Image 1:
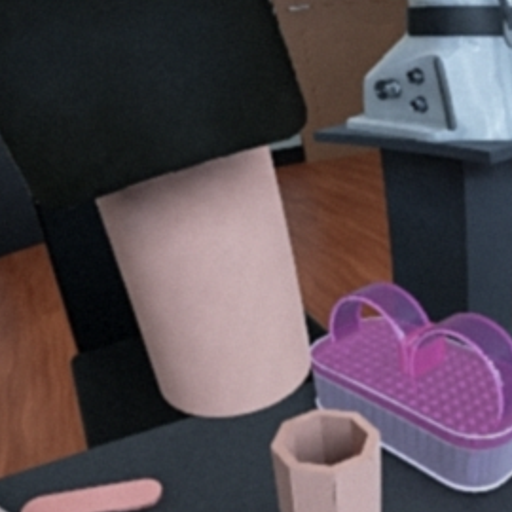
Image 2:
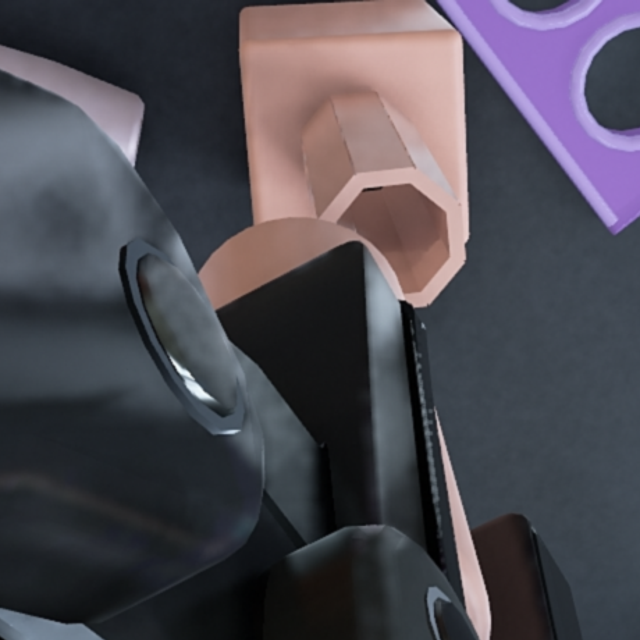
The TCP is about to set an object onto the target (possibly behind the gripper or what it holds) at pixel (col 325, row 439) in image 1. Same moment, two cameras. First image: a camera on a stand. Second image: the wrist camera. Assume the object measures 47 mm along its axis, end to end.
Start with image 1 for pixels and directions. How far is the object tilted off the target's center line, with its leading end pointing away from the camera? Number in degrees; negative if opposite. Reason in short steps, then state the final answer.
If it were straight, the object would be seen about 61° from end-on
It's seen about 56° from end-on
Its rear end leans 61 - 56 = 5° closer to the camera, so its leading end points farther from the camera
Answer: 5
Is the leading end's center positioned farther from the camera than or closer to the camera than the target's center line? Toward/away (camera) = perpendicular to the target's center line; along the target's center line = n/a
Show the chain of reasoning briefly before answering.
Image 1: leading end at (234, 366), target at (325, 439)
Image 2: leading end at (297, 320), target at (392, 241)
Let g be the gap along the axis, d the offset away from image 1's camera, and s the offset to the right in image 1
s ≈ -9.6 mm
In image 1 it looks 9.3 mm out along the axis: 0.81 g + 0.59 d + 0.04 s = 9.3
In image 2 it looks 3.4 mm out along the axis: 0.26 g - 0.96 d - 0.13 s = 3.4
Solving: g = 11.3 mm, d = 0.8 mm
Answer: Farther
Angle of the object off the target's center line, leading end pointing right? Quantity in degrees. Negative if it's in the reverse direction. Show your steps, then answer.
Leading end at (234, 366)
20 mm back along its center line: (192, 208)
If it were straight, that would be at (198, 201)
The difference has a component of 6.0 px left
At about 9.9 px/mm, that's 6.0 / 9.9 = 0.6 mm
Its rear end leans asin(0.6 / 20) = 2° that way, so its leading end points right
Answer: 2
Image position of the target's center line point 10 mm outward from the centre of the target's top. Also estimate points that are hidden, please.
(318, 369)
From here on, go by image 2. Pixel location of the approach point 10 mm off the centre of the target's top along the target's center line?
(403, 270)
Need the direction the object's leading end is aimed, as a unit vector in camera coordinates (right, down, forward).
[-0.16, -0.43, 0.89]
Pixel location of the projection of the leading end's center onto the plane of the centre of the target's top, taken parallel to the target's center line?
(293, 283)
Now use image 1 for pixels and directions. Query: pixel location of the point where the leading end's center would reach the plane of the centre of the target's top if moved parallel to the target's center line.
(248, 444)
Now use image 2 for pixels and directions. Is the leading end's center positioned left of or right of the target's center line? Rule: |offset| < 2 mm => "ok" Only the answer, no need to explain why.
Left
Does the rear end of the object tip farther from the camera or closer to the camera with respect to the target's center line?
Farther
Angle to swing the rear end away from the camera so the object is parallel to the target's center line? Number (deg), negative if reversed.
-6
